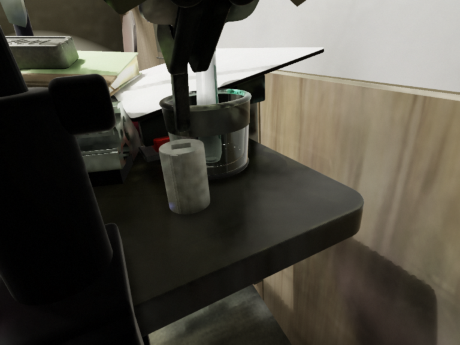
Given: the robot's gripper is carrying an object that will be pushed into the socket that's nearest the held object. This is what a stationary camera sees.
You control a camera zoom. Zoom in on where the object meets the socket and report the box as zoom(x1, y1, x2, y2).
zoom(130, 50, 240, 160)
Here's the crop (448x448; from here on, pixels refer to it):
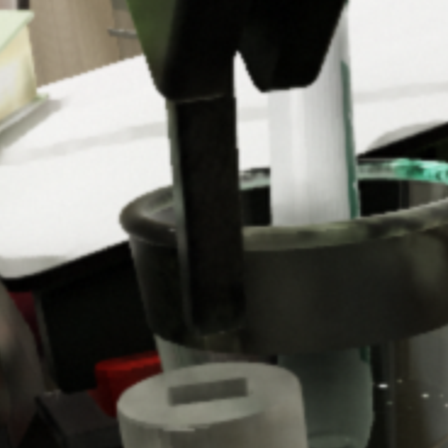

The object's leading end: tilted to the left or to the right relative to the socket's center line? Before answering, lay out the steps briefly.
Leading end at (216, 327)
20 mm back along its center line: (206, 181)
If it were straight, that would be at (194, 173)
The difference has a component of 10.5 px to the right
At about 8.15 px/mm, that's 10.5 / 8.15 = 1.3 mm
Its tail end leans asin(1.3 / 20) = 4° that way, so its leading end points to the left
Answer: left

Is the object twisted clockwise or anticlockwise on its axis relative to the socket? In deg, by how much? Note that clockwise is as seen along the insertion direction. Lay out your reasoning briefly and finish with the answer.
Across its leading end, its midline runs from (190, 333) to (242, 321)
Matched to the socket, that would run from (188, 328) to (244, 325)
So it's rolled about 20° anticlockwise
Answer: anticlockwise, 20°

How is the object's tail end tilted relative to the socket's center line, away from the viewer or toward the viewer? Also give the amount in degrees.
toward, 13°

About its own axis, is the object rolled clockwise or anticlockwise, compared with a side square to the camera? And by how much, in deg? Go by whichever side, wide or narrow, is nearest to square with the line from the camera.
anticlockwise, 21°

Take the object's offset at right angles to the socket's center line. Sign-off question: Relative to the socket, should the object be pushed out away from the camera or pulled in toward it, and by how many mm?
In toward the camera, 1.5 mm

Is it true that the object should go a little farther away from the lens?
No

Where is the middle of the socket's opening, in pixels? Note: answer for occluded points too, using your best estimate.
(208, 391)

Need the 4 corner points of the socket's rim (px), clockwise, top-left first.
(166, 387), (248, 376), (252, 395), (167, 406)

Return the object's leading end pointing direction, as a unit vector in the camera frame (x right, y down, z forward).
[-0.04, 0.80, 0.60]

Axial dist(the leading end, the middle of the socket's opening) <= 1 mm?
no

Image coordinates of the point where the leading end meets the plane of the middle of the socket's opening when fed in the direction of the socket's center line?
(224, 385)
